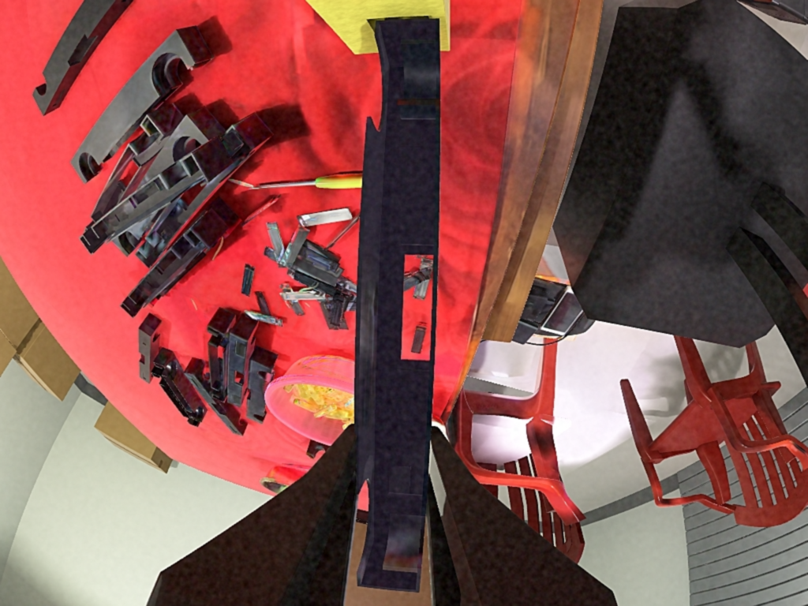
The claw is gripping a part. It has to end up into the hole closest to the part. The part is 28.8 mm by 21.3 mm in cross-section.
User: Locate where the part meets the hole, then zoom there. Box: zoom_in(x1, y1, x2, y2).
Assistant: zoom_in(250, 0, 680, 430)
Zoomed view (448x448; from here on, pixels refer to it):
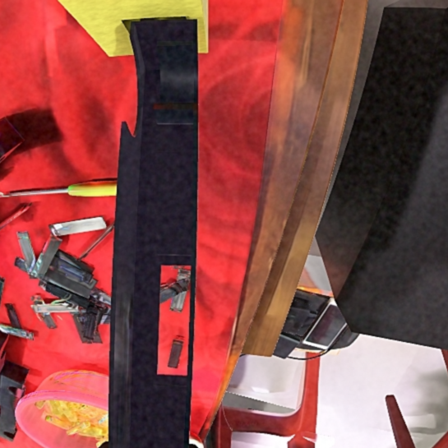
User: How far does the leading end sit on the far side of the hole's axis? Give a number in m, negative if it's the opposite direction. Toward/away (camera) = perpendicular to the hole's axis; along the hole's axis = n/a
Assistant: -0.0083
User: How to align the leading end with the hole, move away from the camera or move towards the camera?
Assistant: Away
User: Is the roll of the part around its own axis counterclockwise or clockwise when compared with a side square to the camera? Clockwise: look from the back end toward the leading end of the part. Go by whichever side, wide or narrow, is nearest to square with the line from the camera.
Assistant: Counterclockwise
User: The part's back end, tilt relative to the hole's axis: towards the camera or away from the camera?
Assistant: Towards
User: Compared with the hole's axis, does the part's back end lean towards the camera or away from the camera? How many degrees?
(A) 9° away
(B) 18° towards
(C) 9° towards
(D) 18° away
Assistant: B
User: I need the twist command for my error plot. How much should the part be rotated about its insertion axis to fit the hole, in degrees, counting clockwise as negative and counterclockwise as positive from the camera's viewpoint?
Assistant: 3°
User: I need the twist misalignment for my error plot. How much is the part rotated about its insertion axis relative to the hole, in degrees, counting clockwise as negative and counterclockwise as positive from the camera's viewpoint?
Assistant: -3°
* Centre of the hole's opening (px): (159, 34)
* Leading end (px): (167, 46)
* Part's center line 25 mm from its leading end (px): (165, 101)
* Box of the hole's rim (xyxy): [120, 16, 192, 49]
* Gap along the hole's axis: 0.0089 m
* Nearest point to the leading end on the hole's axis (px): (159, 54)
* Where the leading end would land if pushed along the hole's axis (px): (167, 25)
